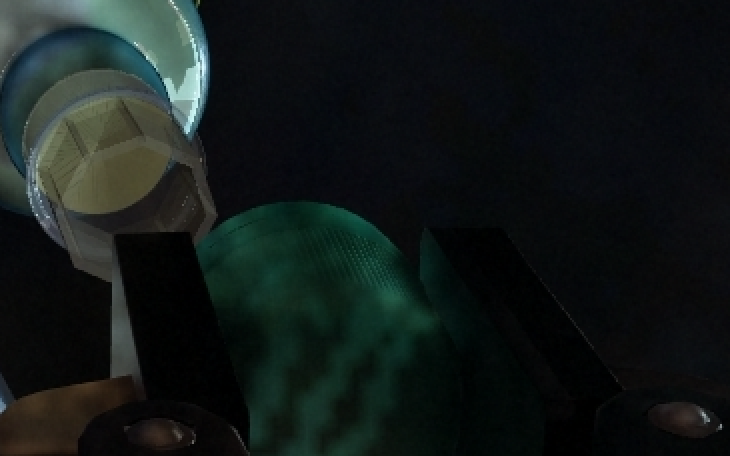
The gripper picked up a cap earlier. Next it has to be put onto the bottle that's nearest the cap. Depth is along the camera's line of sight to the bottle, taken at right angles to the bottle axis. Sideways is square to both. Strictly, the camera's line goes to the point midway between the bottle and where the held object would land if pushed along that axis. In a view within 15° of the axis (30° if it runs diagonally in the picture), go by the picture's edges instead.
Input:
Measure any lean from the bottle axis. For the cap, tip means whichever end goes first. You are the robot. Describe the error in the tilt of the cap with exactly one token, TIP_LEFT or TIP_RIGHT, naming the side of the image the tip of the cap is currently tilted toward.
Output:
TIP_RIGHT

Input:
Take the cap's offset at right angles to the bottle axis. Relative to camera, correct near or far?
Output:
Far

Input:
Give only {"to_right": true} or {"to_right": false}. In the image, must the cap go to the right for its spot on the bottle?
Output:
{"to_right": false}
